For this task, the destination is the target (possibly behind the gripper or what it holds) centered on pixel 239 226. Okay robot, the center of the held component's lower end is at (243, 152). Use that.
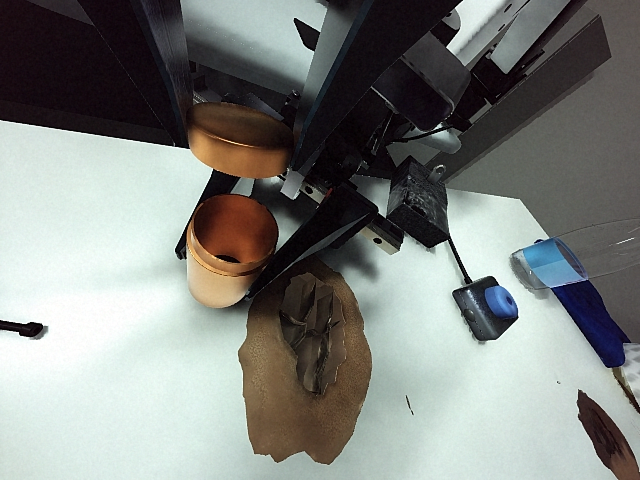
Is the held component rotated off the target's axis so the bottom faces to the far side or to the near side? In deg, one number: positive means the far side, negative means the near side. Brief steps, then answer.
If it were straight, the held component would be seen about 50° from end-on
It's seen about 64° from end-on
Its back end leans 64 - 50 = 14° to the far side, so its bottom points to the near side
Answer: -14
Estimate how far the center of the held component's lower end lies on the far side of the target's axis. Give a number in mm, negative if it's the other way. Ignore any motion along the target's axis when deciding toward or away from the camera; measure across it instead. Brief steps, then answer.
Bottom at (243, 152), target at (239, 226)
Gap along the axis ≈ 15.1 mm
Pushed straight on, it lands at (236, 180)
Its miss has a component of 43.2 px to the far side
Scale that way ≈ 2.01 px/mm
Offset = 43.2 / 2.01 = 21.5 mm
Answer: 21.5
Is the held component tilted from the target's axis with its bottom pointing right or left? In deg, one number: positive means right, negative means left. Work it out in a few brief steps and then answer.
Bottom at (243, 152)
10 mm back along its center line: (245, 123)
If it were straight, that would be at (249, 128)
The difference has a component of 5.5 px left
At about 3.44 px/mm, that's 5.5 / 3.44 = 1.6 mm
Its back end leans asin(1.6 / 10) = 9° that way, so its bottom points right
Answer: 9
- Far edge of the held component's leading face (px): (251, 134)
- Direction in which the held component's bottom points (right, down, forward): [-0.31, 0.67, 0.67]
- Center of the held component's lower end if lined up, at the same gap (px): (247, 202)
